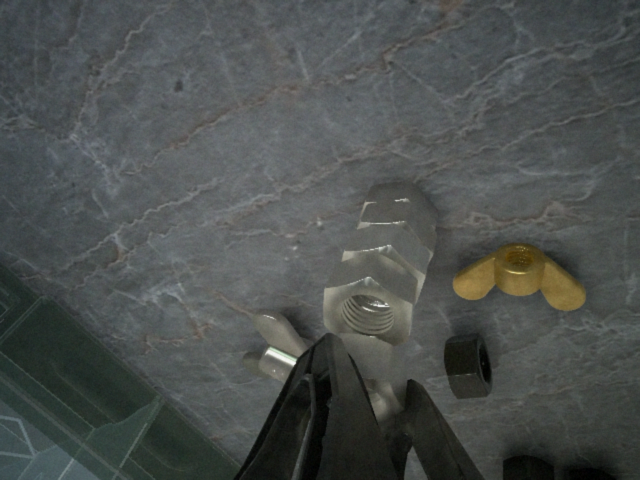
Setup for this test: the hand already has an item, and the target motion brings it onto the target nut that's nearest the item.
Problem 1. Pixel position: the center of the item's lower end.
(359, 358)
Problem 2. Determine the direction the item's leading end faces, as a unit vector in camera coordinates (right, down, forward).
[0.19, -0.70, 0.69]
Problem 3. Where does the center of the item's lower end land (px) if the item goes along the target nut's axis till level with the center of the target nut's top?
(362, 349)
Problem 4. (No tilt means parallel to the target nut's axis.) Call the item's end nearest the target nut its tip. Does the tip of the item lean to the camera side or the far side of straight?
It leans to the camera side, by 9°.
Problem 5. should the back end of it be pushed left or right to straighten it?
left
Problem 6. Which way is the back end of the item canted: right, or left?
It's canted right.
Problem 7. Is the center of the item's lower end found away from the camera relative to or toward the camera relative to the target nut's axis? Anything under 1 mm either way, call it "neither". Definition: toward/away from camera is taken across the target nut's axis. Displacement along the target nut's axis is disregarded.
Away
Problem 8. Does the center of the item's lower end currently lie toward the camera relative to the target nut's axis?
No
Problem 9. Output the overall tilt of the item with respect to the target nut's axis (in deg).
10 degrees
